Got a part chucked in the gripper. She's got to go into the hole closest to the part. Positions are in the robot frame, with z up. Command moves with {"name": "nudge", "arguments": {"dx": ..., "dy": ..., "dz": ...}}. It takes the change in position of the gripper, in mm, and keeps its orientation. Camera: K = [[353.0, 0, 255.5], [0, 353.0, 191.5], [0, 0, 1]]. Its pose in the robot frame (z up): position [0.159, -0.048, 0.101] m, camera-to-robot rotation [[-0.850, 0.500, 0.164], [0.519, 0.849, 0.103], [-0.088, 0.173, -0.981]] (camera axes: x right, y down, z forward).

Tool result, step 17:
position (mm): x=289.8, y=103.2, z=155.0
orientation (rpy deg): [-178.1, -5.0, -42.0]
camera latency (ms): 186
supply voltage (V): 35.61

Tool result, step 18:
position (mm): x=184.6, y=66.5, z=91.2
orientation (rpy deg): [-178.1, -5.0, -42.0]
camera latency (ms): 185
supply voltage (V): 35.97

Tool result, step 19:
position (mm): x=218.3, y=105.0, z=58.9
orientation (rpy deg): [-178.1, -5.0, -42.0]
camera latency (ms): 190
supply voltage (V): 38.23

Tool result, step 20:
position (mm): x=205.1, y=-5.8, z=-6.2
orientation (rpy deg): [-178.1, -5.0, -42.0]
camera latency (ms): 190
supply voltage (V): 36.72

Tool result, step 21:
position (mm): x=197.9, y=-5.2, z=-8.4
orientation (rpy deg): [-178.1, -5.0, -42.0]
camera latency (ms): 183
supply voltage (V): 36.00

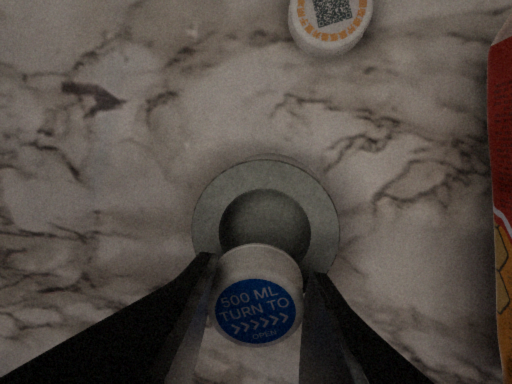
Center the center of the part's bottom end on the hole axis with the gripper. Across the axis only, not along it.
{"name": "nudge", "arguments": {"dx": -10.0, "dy": -12.2, "dz": 0.0}}
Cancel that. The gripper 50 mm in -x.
{"name": "nudge", "arguments": {"dx": -50.0, "dy": 0.0, "dz": 0.0}}
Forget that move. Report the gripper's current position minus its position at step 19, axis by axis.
x=-20.4, y=-110.2, z=-67.3
